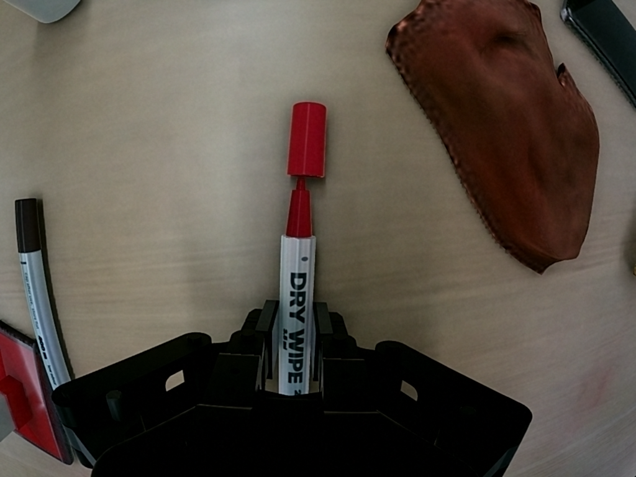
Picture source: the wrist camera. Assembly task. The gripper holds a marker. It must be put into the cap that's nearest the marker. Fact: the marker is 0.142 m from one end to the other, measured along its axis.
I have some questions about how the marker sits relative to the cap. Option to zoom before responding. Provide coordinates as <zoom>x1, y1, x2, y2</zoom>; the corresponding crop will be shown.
<zoom>270, 150, 370, 250</zoom>
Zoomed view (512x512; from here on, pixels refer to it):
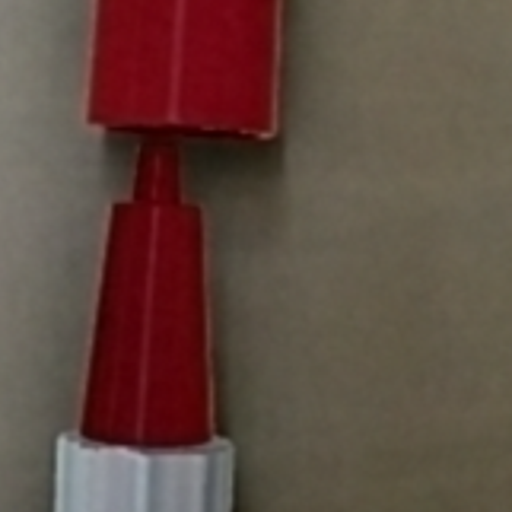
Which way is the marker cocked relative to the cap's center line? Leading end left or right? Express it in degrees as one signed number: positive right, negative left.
-1
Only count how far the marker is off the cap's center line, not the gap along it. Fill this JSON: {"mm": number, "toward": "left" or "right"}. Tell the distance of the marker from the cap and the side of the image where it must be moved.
{"mm": 2, "toward": "right"}
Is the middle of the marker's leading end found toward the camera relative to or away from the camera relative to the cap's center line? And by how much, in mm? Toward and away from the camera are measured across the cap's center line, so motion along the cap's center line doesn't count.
Unclear from this view: somewhere between 20 mm toward and 4 mm away. A closer look or another angle would help.
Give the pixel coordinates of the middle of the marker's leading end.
[159, 144]
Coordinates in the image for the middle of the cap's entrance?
[179, 131]
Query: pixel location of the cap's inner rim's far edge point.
[179, 134]
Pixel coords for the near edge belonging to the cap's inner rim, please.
[180, 127]
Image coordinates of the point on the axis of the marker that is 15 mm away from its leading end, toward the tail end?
[151, 317]
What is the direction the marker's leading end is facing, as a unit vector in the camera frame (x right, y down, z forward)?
[0.05, -0.99, -0.14]
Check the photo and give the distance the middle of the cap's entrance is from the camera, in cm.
14.4 cm
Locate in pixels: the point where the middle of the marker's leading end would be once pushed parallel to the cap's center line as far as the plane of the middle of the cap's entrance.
[160, 129]
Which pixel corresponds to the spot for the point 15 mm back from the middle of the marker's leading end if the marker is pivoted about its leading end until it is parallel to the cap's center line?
[149, 317]
